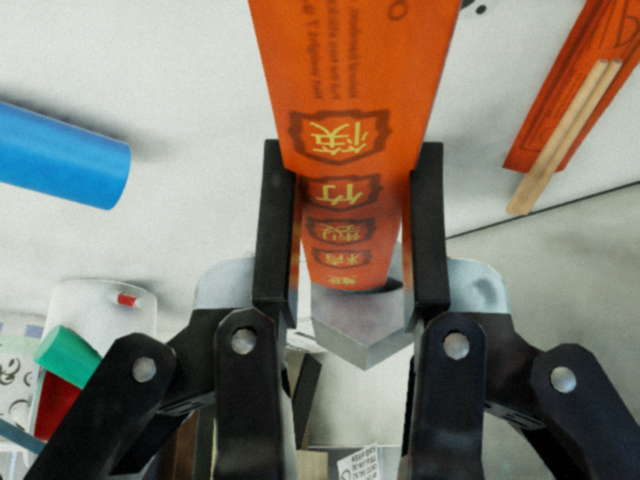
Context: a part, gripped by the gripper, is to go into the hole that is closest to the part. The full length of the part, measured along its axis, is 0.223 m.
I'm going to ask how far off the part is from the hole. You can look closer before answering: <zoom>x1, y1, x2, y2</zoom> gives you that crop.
<zoom>230, 120, 420, 310</zoom>
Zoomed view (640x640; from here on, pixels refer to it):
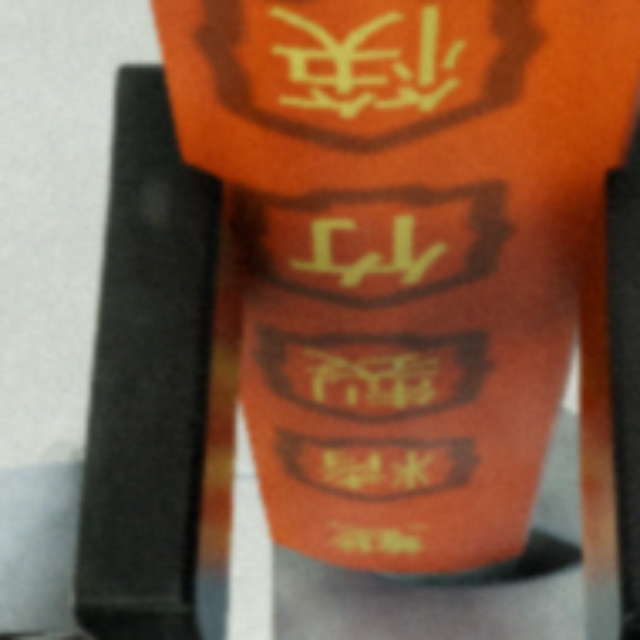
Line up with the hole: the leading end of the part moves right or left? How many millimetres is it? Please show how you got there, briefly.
Leading end at (397, 550), hole at (461, 551)
Gap along the axis ≈ 2.3 mm
Pushed straight in, it lands at (397, 556)
Its miss has a component of 64.0 px left
Scale that way ≈ 9.26 px/mm
Offset = 64.0 / 9.26 = 6.9 mm
=> right, 6.9 mm
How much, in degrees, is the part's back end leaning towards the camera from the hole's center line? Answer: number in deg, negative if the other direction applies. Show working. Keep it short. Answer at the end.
If it were straight, the part would be seen about 17° from end-on
It's seen about 13° from end-on
Its back end leans 17 - 13 = 4° towards the camera, so its leading end points away from the camera
=> +4
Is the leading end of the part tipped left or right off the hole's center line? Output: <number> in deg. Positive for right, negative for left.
-1
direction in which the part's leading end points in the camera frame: [0.04, 0.29, 0.96]
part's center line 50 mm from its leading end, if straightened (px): (397, 378)
